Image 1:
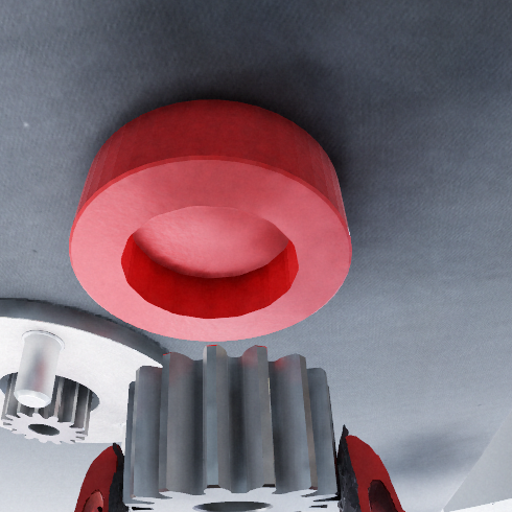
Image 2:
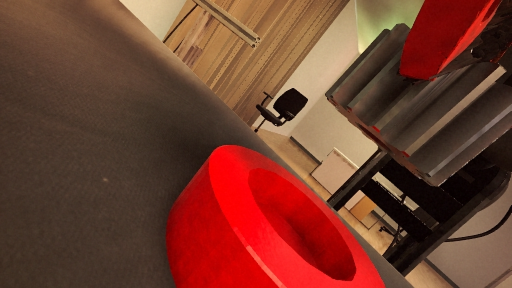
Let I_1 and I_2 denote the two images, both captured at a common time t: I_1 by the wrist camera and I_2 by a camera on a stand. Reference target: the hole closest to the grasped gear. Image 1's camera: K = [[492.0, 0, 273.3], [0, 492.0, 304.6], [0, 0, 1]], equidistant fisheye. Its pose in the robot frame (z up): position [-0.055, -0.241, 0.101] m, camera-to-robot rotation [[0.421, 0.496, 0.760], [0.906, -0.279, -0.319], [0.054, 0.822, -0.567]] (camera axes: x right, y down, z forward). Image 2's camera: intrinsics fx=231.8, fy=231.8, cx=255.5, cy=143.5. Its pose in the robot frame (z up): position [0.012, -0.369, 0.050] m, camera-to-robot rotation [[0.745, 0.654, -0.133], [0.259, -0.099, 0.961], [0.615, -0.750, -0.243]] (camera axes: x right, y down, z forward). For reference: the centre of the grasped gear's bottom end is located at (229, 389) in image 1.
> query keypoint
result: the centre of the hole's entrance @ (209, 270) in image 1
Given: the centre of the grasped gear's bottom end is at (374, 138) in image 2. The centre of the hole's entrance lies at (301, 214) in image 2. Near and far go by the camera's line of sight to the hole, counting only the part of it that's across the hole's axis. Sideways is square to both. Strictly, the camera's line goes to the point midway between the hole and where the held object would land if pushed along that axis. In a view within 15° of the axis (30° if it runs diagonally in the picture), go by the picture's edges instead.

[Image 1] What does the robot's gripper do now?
Swing the grasped gear's tail end 2 degrees to the near side, pivoting on its leading end. Shift the grasped gear 4.8 mm left and 2.2 mm to the far side. Then push it straight in.
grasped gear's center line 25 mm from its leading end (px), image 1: (232, 506)
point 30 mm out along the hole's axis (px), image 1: (207, 376)
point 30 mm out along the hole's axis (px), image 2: (366, 148)
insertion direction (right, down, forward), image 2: [-0.62, 0.75, 0.24]
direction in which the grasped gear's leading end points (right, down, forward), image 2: [-0.64, 0.72, 0.26]
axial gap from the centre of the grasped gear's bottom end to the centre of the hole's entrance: 34.2 mm
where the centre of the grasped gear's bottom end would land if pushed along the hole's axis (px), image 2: (303, 210)
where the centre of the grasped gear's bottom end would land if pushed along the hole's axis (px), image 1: (228, 265)
